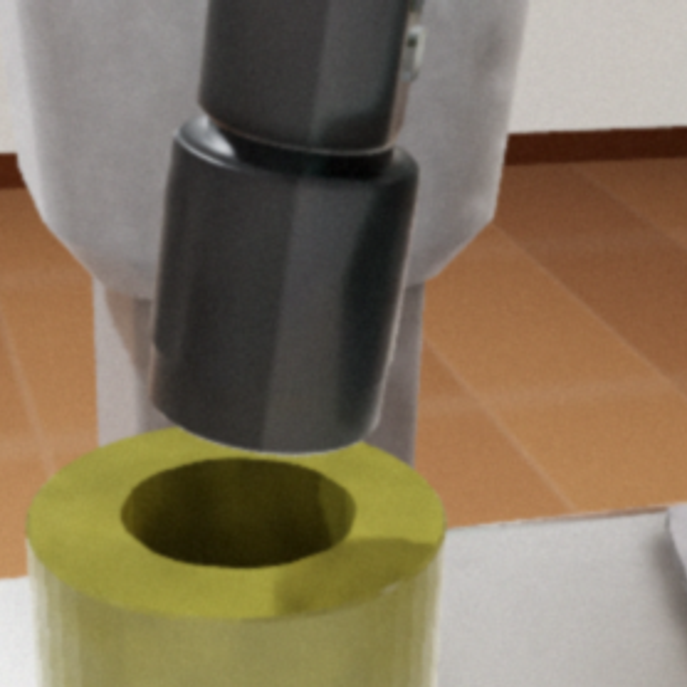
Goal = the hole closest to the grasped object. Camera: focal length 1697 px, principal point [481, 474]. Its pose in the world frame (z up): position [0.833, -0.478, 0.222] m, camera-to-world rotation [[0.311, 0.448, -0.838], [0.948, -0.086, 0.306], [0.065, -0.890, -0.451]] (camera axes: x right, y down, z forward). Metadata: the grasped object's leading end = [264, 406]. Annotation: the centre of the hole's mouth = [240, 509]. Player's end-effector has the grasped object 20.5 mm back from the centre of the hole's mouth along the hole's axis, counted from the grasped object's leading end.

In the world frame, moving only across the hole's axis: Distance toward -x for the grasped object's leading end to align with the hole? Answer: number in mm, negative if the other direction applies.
9.7

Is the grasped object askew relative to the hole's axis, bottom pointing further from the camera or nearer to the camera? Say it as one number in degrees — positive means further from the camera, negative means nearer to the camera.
-1

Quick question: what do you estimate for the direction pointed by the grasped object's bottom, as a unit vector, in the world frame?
[-0.01, -0.12, -0.99]

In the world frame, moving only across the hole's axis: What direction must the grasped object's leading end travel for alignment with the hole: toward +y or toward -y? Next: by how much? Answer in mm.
-y, 1.3 mm

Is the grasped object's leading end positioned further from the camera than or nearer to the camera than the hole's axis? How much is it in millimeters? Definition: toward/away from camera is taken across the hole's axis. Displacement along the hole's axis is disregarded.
Nearer, 9.3 mm

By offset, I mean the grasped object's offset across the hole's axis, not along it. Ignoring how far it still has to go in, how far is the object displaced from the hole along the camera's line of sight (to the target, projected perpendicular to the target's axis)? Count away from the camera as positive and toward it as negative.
-9.3 mm

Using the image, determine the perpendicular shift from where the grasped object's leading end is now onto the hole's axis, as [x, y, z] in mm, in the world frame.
[-9.7, -1.3, 0.0]

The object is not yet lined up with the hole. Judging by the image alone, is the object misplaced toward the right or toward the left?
Toward the right

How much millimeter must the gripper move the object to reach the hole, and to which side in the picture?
3.2 mm to the left

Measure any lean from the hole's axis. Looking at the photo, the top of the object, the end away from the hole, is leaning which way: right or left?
right
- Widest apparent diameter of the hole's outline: 236 px
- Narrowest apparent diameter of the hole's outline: 110 px
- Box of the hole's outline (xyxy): [120, 457, 355, 568]
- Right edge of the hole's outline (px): [357, 510]
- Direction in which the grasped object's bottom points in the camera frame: [-0.18, 0.89, 0.42]
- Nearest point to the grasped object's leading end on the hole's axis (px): [240, 377]
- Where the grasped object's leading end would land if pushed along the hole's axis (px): [262, 541]
